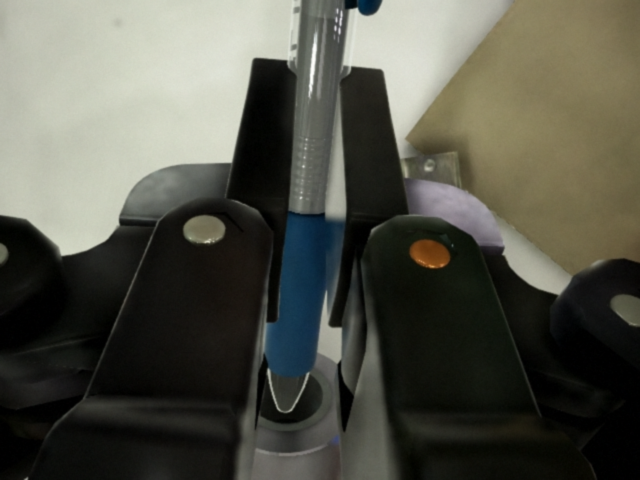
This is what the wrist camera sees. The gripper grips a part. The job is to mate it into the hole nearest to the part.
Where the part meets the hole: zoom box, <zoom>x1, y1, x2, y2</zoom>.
<zoom>180, 230, 430, 480</zoom>
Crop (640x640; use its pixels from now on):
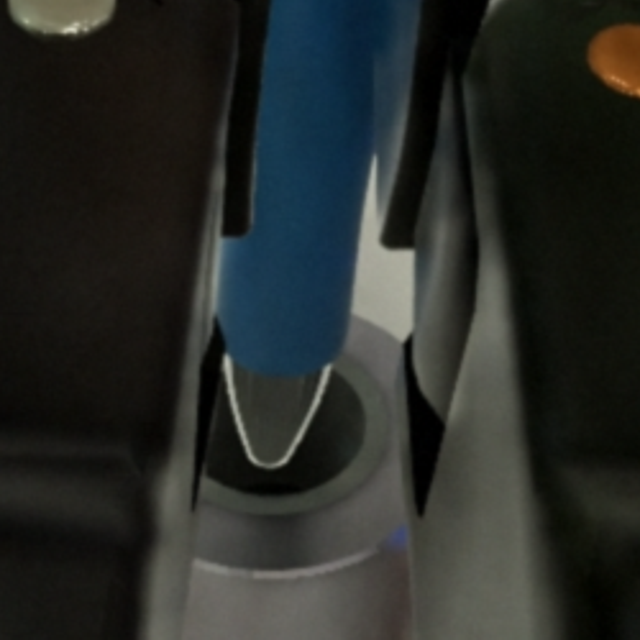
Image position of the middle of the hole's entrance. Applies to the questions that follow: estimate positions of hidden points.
(272, 420)
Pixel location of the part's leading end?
(268, 450)
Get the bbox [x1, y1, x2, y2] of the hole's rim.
[178, 352, 365, 495]
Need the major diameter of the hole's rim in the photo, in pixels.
188
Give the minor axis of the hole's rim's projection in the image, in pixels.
143
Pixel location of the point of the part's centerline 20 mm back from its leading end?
(286, 288)
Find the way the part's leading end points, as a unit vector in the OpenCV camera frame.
[-0.11, 0.83, 0.55]
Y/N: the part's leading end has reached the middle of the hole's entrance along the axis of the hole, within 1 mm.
yes
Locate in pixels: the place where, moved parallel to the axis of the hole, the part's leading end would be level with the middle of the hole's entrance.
(268, 454)
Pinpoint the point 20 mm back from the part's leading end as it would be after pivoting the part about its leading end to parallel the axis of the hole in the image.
(272, 282)
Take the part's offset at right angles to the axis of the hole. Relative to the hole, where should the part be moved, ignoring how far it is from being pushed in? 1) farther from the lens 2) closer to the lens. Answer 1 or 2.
1
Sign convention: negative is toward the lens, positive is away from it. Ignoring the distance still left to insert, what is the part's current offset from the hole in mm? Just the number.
-4
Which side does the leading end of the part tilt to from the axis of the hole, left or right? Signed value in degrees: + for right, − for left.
-3
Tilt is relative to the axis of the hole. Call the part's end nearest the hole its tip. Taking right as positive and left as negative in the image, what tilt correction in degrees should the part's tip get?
3°
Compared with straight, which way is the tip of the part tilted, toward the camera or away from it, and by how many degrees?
Away from the camera, 2°
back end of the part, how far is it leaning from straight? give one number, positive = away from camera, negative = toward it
-2°
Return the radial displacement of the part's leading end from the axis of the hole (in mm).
4
